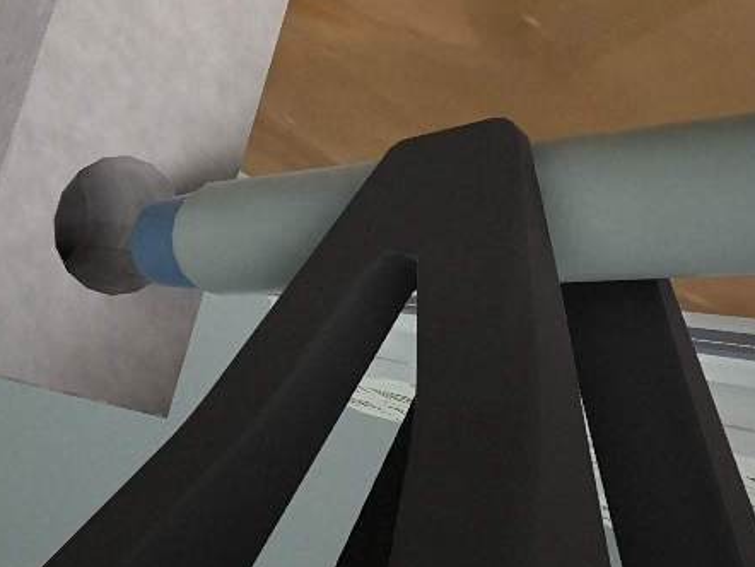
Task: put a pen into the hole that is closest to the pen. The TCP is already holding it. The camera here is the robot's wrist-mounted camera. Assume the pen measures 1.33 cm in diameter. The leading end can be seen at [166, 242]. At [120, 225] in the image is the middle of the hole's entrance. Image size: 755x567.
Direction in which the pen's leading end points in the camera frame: [-0.70, 0.13, 0.70]
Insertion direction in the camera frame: [-0.55, 0.03, 0.83]
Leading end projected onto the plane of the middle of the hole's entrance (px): [135, 238]
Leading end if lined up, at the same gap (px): [150, 228]
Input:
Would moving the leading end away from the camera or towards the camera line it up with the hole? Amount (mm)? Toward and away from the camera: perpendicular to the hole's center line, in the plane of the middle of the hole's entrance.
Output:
2.4 mm towards
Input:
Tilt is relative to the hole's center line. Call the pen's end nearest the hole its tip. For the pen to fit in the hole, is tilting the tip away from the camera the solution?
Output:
Yes
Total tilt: 13°
